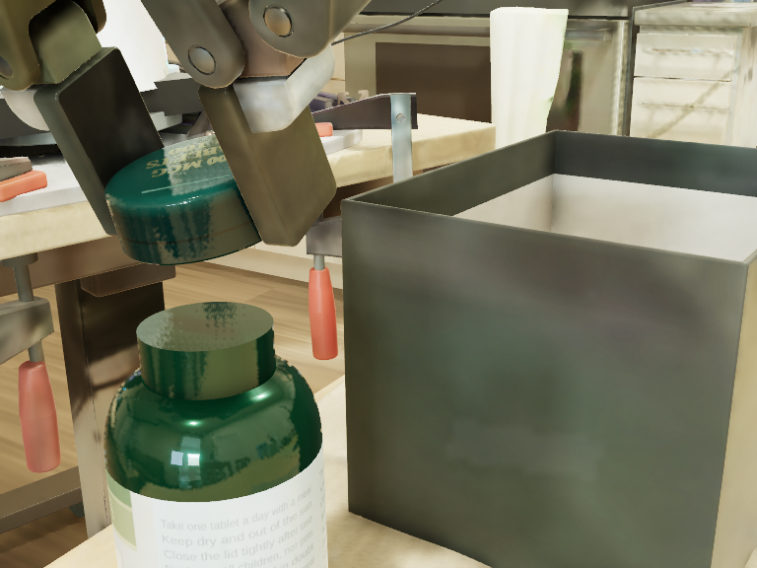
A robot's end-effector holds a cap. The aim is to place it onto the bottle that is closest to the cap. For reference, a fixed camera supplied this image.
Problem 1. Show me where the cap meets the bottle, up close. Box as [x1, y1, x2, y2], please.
[40, 90, 360, 410]
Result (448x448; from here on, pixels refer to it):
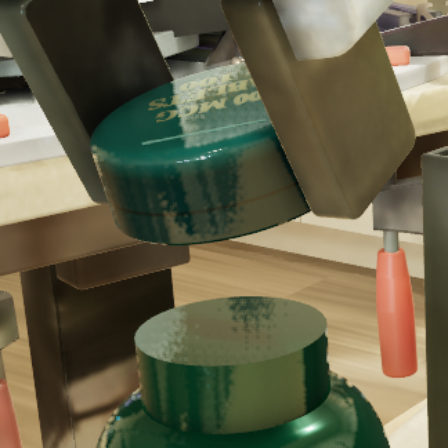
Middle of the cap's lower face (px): (241, 186)

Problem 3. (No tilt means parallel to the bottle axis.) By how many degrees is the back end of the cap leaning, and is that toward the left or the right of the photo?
11.5°, toward the left.

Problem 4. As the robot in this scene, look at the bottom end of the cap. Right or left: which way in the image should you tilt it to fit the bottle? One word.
left
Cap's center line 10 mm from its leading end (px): (223, 127)

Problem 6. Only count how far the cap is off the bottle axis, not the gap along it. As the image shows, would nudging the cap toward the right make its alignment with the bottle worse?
Yes

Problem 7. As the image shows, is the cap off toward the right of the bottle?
Yes
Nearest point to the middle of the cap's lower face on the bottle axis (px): (220, 190)
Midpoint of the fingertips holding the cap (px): (256, 179)
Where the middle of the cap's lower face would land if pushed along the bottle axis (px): (251, 323)

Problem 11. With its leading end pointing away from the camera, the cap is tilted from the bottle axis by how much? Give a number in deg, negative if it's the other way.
6.5

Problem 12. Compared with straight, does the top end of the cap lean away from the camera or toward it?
toward
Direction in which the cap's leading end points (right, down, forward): [0.19, 0.87, 0.46]
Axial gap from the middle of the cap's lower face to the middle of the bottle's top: 23 mm
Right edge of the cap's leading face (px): (364, 155)
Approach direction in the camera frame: [0.01, 0.94, 0.33]
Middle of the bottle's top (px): (231, 328)
